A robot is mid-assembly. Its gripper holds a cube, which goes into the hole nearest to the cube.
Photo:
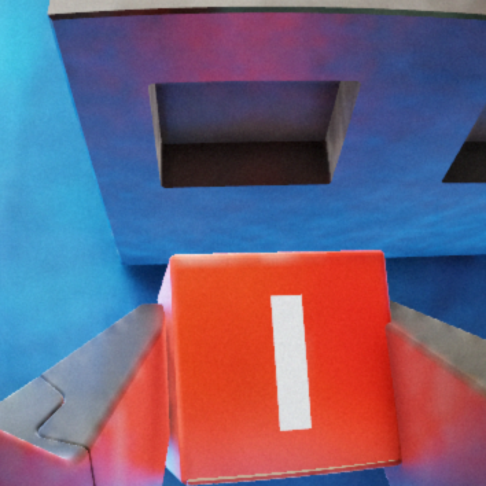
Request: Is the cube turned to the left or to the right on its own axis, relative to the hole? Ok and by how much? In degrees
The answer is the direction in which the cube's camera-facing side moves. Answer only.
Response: Right, 7 deg

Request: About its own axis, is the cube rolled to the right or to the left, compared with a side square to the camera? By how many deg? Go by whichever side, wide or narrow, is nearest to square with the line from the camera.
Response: Right, 12 deg

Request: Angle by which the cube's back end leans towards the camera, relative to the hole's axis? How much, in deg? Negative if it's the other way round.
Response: -10

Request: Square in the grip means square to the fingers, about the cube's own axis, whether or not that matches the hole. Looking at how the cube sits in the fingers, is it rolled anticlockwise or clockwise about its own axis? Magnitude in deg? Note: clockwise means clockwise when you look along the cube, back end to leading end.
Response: Clockwise, 7 deg

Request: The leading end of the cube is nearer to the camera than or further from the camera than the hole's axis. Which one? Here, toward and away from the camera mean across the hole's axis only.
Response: Nearer
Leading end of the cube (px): (259, 274)
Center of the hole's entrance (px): (250, 139)
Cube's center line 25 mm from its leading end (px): (270, 438)
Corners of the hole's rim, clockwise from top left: (147, 83), (362, 80), (330, 184), (161, 188)
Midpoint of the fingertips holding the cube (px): (248, 333)
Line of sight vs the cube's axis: 78 deg
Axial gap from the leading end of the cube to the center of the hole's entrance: 28.2 mm
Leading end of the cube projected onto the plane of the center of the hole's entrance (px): (249, 122)
